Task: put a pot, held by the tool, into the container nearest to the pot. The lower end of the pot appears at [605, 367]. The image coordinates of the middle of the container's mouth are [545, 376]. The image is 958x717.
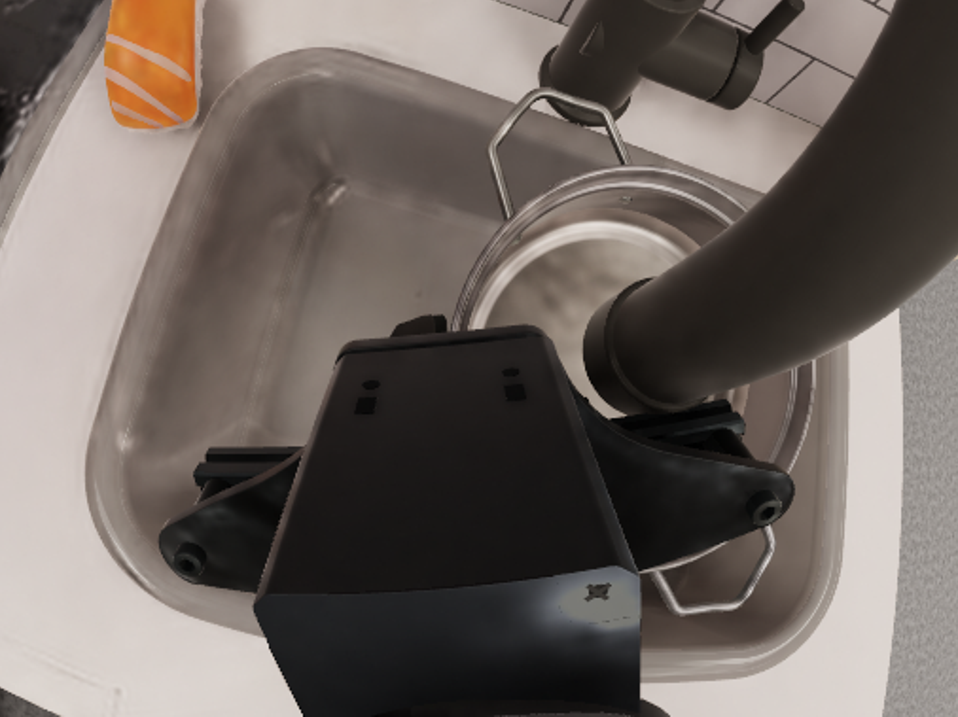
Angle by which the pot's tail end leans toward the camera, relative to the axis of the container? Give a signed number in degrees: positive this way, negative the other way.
5.0

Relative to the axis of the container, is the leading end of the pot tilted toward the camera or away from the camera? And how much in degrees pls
5.0° away

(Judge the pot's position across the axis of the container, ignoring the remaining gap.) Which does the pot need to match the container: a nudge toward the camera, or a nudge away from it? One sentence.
It needs a nudge toward the camera.
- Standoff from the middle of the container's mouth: 1.9 cm
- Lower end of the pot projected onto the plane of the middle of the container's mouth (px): [580, 378]
